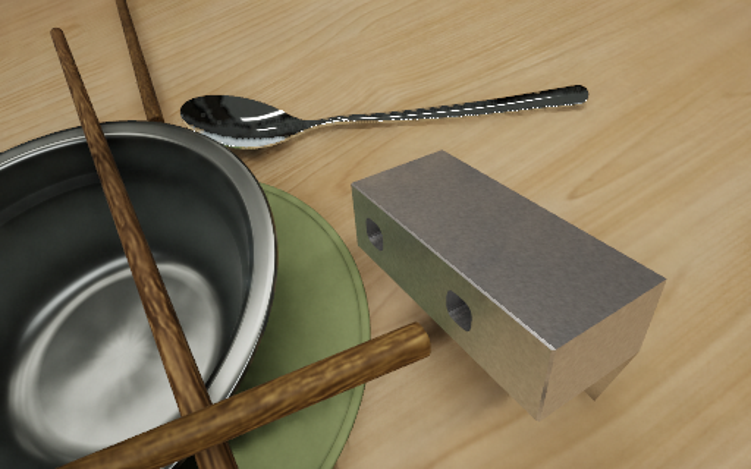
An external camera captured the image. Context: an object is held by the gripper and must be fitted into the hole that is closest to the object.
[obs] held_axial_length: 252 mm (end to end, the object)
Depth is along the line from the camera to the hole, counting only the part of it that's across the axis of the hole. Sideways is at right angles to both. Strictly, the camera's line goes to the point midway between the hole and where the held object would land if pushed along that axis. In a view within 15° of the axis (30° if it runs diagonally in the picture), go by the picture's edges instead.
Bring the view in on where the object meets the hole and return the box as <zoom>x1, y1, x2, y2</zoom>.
<zoom>300, 230, 510, 440</zoom>
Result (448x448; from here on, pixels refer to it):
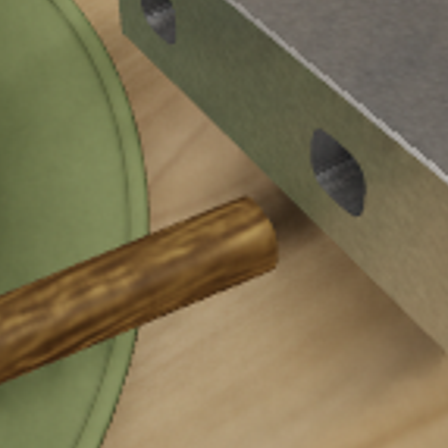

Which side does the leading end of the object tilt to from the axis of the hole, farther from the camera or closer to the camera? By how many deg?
4° closer

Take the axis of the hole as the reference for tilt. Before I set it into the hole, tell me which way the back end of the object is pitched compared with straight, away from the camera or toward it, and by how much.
Away from the camera by 4°

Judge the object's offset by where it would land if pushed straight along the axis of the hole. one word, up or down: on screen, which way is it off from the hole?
down

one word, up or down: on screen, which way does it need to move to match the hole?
up

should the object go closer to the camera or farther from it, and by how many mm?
farther from the camera, 2 mm
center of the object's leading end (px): (263, 230)
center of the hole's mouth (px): (337, 173)
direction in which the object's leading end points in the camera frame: [0.91, -0.30, 0.30]
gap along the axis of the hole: 12 mm
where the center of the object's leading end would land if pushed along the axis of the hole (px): (350, 183)
